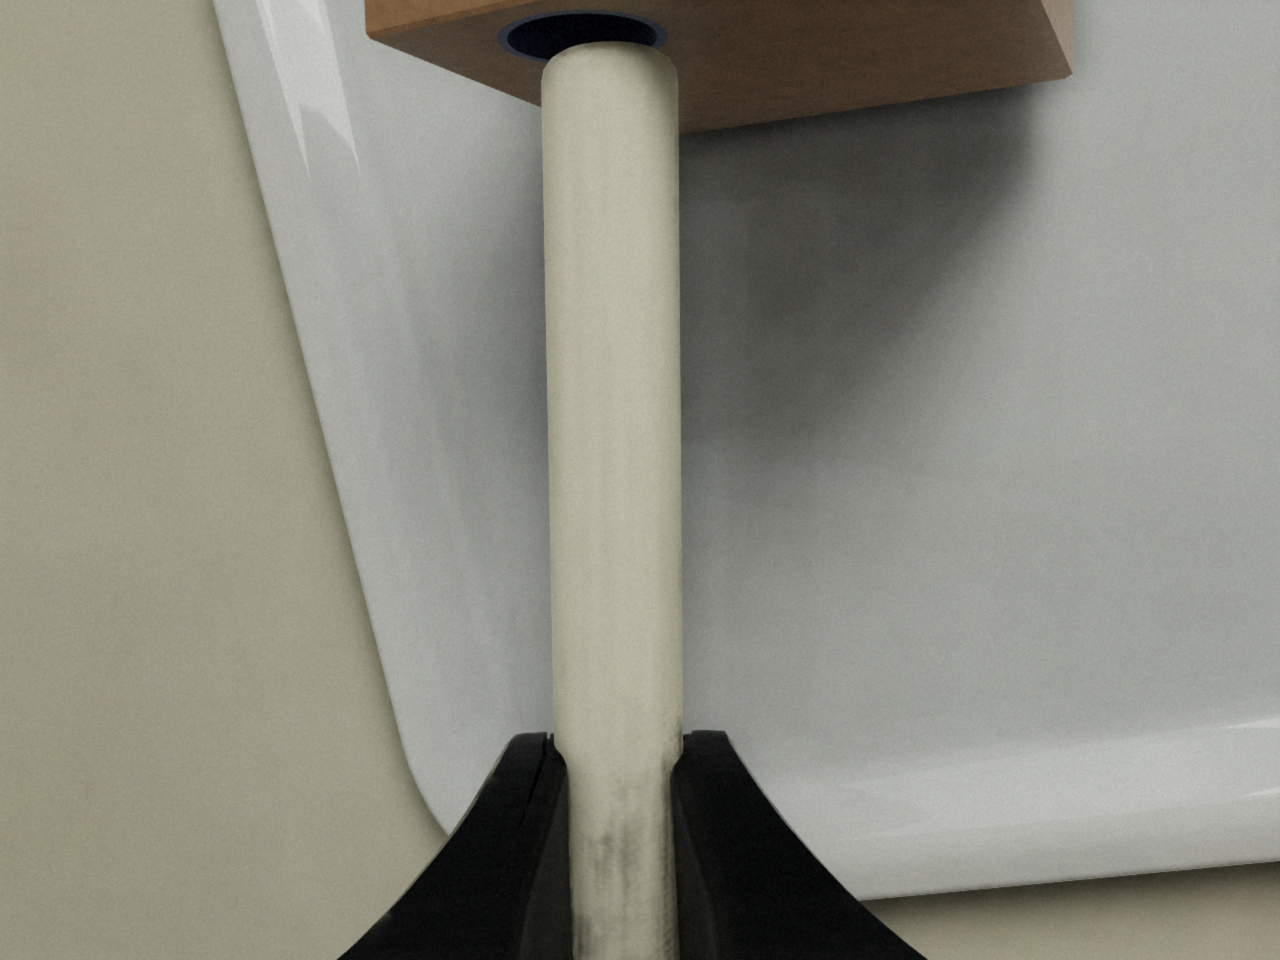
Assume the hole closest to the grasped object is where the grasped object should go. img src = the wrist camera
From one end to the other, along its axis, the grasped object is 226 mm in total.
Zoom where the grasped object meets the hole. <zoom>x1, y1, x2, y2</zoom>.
<zoom>300, 0, 930, 630</zoom>
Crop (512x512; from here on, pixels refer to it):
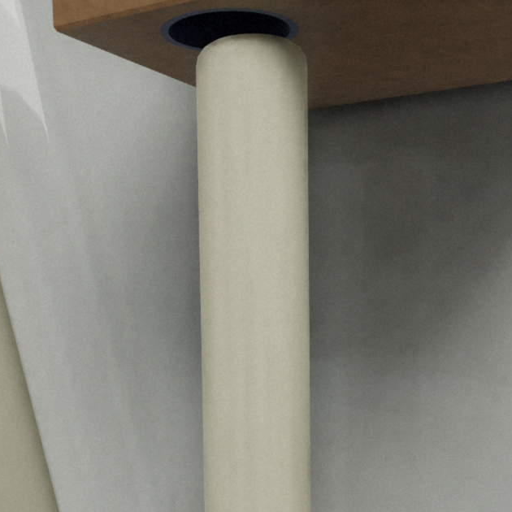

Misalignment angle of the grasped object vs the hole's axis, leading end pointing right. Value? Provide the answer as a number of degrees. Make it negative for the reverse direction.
0

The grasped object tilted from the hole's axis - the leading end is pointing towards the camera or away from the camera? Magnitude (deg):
0°

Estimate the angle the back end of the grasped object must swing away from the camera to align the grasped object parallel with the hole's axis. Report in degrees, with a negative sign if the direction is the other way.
0

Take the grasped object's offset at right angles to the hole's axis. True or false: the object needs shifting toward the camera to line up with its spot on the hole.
False

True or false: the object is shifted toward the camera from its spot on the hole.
True
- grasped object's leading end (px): (251, 44)
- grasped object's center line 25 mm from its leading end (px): (254, 242)
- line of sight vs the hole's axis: 72°
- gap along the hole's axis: 2.7 mm
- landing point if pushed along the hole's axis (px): (250, 22)
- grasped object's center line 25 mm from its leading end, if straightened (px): (255, 241)
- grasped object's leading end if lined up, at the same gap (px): (229, 53)
